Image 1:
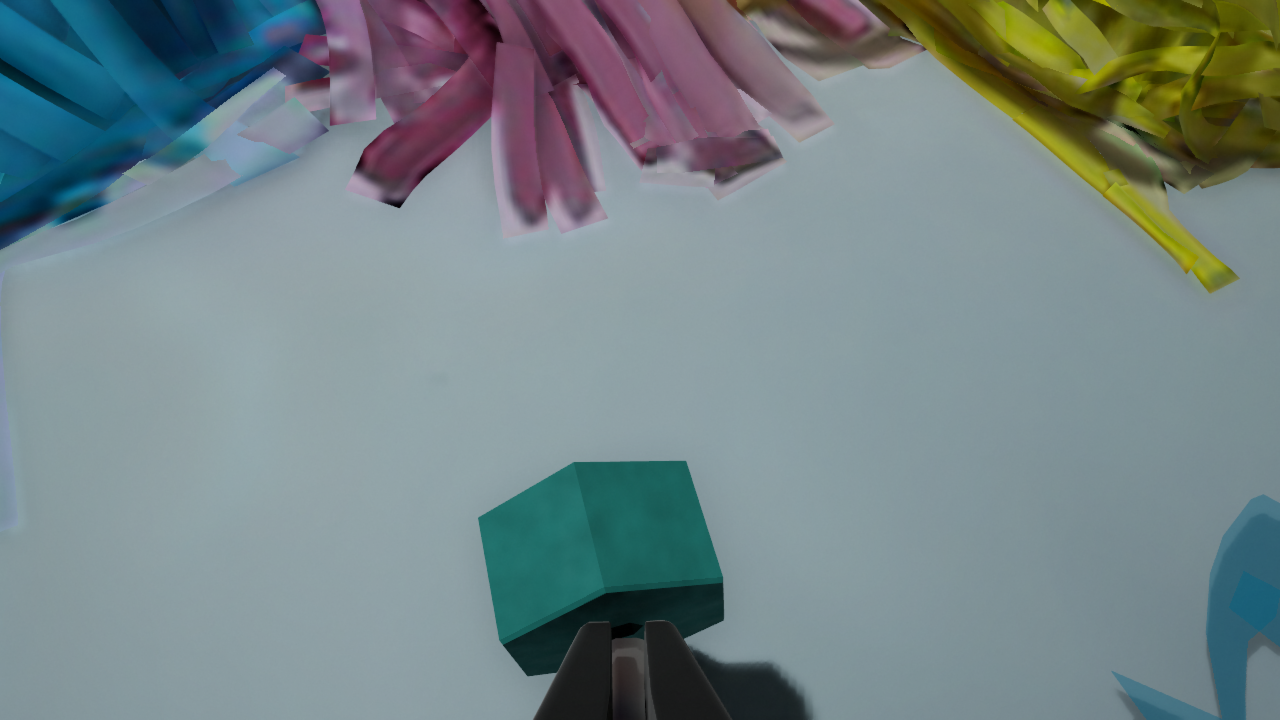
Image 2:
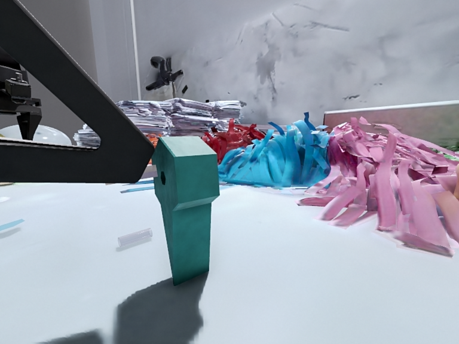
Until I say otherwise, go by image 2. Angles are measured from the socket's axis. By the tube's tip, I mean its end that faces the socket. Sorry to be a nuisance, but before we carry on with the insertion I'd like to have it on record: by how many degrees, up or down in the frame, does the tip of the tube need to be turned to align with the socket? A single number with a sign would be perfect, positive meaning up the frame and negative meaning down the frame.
-3°

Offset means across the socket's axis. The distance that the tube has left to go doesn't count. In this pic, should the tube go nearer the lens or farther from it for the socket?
Farther

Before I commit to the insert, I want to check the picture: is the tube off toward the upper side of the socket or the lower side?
It's off toward the upper side in the picture.

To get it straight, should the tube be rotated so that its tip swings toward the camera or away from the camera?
Away from the camera
